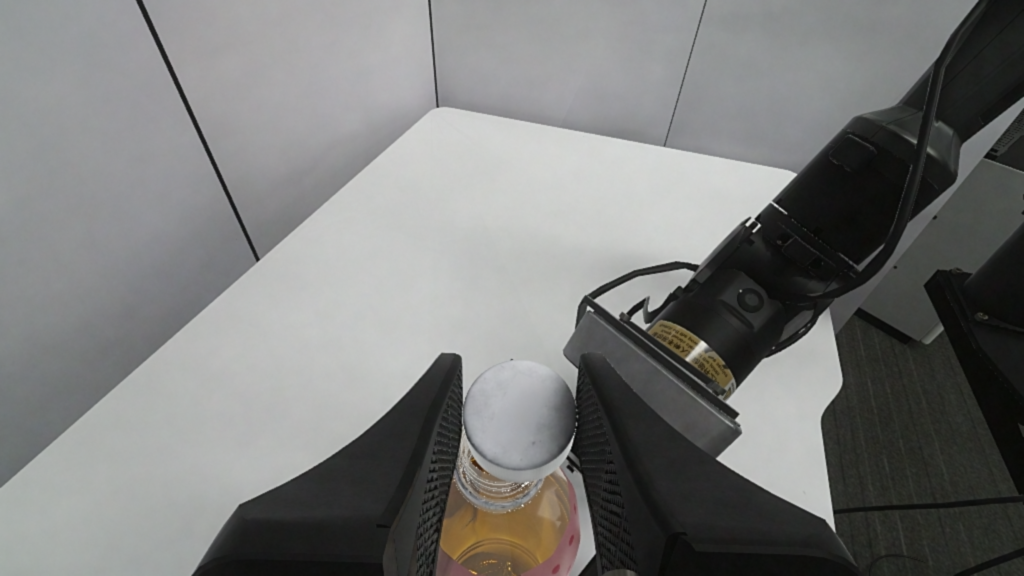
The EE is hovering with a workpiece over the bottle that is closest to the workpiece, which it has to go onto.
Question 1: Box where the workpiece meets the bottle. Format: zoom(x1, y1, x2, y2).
zoom(420, 340, 610, 530)
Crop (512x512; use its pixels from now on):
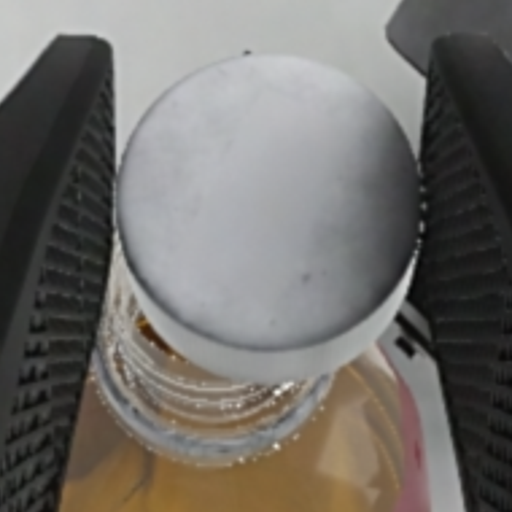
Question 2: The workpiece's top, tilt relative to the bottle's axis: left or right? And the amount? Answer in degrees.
Left, 3°
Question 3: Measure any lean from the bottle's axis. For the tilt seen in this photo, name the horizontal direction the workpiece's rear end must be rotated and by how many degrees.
Right, 3°
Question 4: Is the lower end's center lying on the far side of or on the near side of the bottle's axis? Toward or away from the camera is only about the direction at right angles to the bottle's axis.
Near side
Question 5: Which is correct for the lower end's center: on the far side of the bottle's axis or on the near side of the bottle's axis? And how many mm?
Near side, 2 mm
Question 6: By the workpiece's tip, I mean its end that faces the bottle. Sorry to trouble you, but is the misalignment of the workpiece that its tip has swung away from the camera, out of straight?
Yes
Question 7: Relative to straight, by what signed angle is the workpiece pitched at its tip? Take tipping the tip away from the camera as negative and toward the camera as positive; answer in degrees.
-9°
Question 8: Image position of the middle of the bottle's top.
(214,271)
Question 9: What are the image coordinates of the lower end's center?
(269,233)
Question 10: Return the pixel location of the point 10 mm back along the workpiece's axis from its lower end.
(268,197)
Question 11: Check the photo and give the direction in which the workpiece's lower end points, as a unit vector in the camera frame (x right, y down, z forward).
[0.02, 0.60, 0.80]
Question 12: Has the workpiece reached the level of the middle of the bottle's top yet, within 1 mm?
No
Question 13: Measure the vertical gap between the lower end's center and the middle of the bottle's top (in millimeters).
12 mm
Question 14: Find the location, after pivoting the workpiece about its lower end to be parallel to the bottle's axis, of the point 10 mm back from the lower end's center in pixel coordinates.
(273,182)
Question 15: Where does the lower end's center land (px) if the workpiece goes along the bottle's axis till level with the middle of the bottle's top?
(264,289)
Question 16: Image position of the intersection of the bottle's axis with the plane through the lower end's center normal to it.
(216,215)
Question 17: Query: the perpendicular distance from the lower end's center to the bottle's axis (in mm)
6 mm
